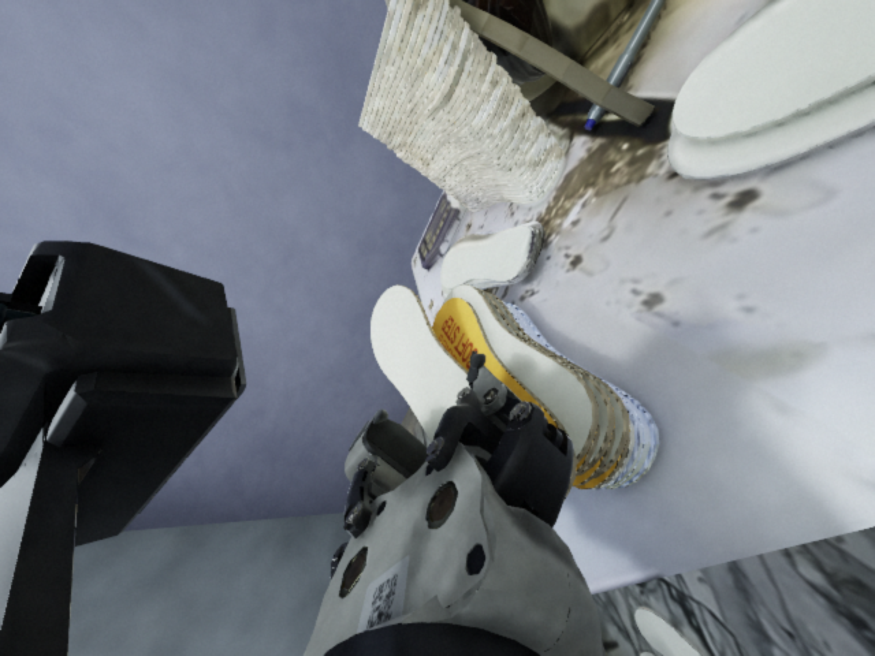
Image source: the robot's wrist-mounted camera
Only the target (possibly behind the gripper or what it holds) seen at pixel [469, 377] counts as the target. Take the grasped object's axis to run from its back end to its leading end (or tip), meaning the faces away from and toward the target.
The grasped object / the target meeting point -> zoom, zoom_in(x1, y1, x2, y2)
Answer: zoom_in(330, 190, 760, 620)
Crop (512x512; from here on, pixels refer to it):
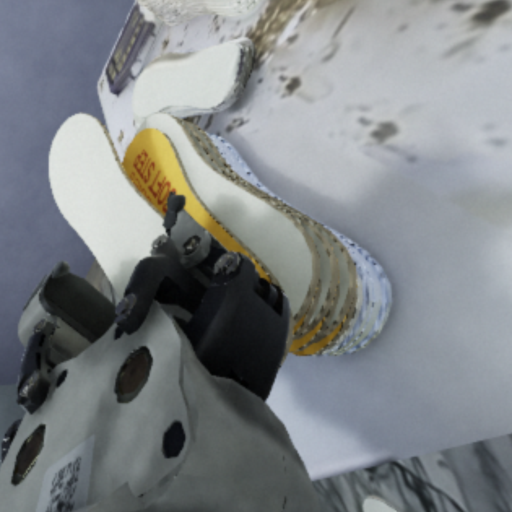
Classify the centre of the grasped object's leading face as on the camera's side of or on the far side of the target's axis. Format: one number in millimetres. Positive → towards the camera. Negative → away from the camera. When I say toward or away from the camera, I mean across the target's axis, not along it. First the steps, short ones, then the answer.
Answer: Leading end at (104, 205), target at (165, 222)
Gap along the axis ≈ 32.3 mm
Pushed straight on, it lands at (143, 212)
Its miss has a component of 23.5 px away from the camera
Scale that way ≈ 0.77 px/mm
Offset = 23.5 / 0.77 = 30.5 mm
=> -30.5
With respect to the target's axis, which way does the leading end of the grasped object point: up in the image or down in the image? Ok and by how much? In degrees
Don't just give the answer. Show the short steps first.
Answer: Leading end at (104, 205)
10 mm back along its center line: (92, 204)
If it were straight, that would be at (90, 203)
The difference has a component of 0.2 px down in the image
At about 1.49 px/mm, that's 0.2 / 1.49 = 0.1 mm
Its back end leans asin(0.1 / 10) = 1° that way, so its leading end points up in the image
=> 1 deg up
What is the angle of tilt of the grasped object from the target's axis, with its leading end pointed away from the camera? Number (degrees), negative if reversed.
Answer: 16
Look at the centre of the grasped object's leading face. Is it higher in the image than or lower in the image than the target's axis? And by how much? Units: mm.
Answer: 4.1 mm higher
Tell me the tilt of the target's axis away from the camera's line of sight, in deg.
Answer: 56
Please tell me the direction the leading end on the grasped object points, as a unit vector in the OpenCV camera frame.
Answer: [0.72, 0.21, 0.66]
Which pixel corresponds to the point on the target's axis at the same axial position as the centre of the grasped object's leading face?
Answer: (122, 215)
